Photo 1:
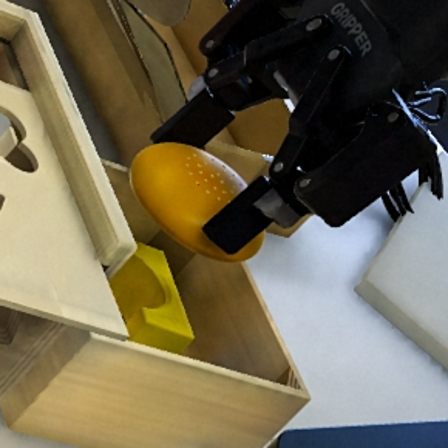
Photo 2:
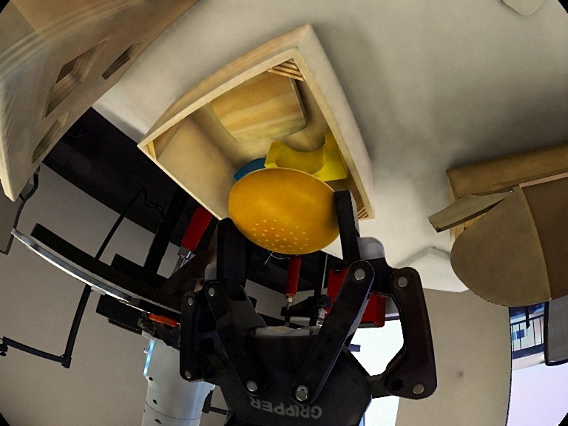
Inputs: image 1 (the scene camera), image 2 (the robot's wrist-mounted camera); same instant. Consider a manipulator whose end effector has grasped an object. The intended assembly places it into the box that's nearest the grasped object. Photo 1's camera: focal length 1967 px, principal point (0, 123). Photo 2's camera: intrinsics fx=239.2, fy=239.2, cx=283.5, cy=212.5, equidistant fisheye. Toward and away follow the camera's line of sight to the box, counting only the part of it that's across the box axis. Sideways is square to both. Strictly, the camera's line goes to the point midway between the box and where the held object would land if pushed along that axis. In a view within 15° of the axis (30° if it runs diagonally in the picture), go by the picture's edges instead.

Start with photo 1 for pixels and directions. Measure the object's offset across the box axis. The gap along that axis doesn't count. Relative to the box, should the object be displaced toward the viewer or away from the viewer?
Toward the viewer
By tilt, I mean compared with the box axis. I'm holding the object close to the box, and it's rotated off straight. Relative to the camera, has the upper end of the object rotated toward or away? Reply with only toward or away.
toward
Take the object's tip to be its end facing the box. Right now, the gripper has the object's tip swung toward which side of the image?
Right
